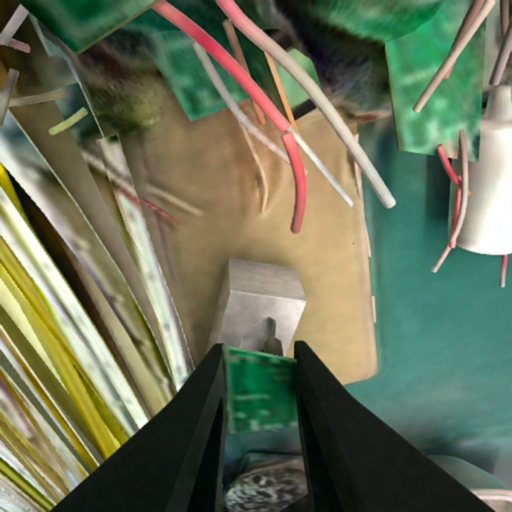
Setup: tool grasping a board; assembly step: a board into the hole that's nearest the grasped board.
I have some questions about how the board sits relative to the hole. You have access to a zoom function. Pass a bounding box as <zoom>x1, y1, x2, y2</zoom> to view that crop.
<zoom>170, 260, 330, 420</zoom>
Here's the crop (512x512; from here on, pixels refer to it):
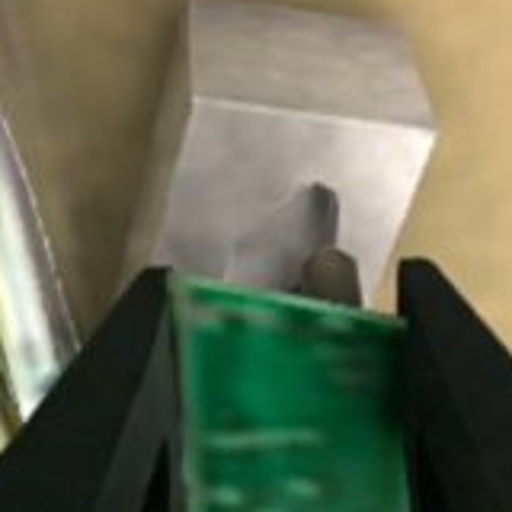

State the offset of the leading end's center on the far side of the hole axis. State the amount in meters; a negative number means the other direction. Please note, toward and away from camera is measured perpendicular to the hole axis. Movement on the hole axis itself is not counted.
-0.0052

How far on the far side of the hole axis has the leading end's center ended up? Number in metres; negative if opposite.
-0.0052

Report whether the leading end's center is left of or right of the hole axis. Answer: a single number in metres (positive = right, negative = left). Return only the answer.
+0.0007

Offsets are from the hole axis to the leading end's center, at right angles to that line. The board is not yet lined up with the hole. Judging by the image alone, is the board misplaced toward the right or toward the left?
Toward the right
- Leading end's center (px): (287, 346)
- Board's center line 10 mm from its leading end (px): (296, 427)
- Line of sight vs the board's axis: 48.1°
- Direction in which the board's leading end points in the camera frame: [-0.08, -0.50, 0.86]
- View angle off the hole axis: 45.9°

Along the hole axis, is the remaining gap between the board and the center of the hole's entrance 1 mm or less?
No
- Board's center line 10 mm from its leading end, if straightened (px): (297, 428)
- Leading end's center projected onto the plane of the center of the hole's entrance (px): (275, 250)
